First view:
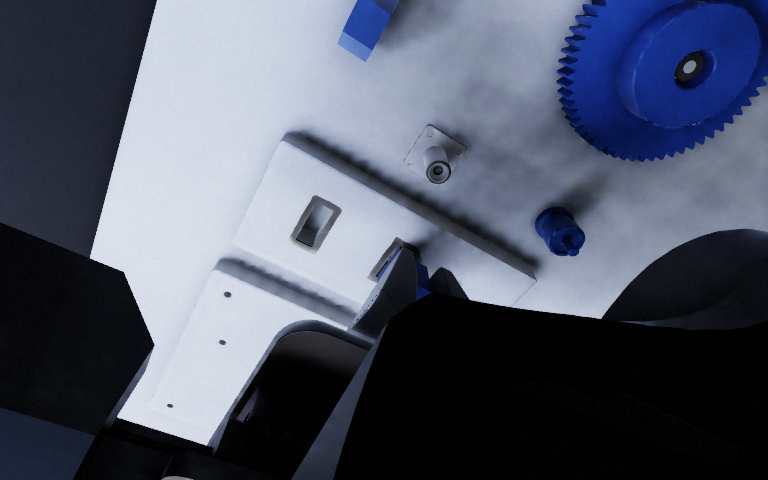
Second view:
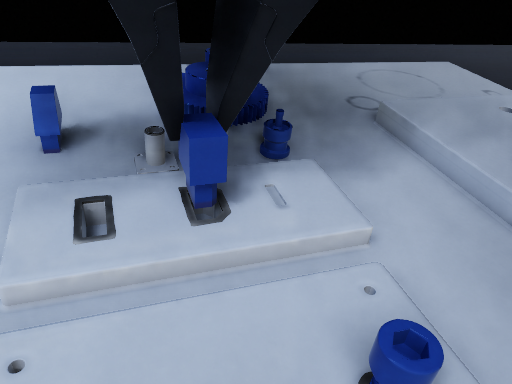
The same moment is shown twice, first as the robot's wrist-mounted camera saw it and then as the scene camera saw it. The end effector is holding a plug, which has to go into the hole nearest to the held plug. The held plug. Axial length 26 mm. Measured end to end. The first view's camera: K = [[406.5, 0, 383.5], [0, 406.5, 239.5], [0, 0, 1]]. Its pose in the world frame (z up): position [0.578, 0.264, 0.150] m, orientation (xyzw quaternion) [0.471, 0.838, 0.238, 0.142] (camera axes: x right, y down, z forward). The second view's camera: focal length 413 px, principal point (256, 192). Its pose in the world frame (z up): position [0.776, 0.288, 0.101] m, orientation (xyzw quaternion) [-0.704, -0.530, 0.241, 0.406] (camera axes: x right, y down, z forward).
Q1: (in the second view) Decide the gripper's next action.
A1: Tilt the plug's tail end 3.6° nearer to the camera, pivoting on its leading end. Move the plug 1.5 mm to the right and 1.4 mm nearer to the camera. Then push it straight in.
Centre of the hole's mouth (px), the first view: (396, 265)
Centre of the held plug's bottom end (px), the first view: (396, 265)
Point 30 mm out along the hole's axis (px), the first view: (398, 316)
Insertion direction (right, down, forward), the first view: [0.01, -0.53, 0.85]
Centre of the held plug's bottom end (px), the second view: (201, 195)
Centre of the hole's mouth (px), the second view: (205, 203)
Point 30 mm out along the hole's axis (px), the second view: (207, 125)
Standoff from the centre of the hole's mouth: 2.4 mm
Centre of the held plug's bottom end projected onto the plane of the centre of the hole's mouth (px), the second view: (201, 200)
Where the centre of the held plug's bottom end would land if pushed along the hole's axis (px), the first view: (396, 261)
